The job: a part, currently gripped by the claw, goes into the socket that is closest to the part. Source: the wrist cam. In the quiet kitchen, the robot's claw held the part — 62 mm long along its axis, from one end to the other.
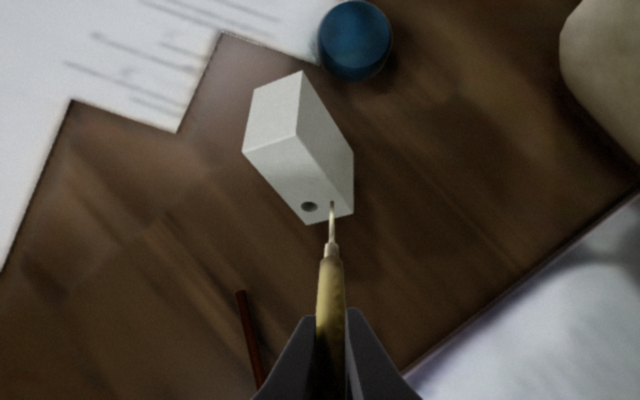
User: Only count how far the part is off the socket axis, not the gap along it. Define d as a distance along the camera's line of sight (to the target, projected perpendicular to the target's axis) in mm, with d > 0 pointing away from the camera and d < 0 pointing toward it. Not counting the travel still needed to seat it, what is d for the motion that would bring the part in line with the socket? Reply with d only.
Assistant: 5
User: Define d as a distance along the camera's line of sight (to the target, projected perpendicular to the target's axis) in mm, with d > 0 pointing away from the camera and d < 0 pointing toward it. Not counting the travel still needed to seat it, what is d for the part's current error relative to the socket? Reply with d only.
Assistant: -5
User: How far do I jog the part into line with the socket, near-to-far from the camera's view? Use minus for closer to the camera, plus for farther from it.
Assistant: +5 mm
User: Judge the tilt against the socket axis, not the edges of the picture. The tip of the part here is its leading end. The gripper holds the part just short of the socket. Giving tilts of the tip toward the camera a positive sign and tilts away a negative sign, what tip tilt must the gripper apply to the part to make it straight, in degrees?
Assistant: -2°
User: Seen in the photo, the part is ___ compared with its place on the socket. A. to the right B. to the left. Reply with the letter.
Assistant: A
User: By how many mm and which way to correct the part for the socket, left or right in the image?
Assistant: 7 mm left
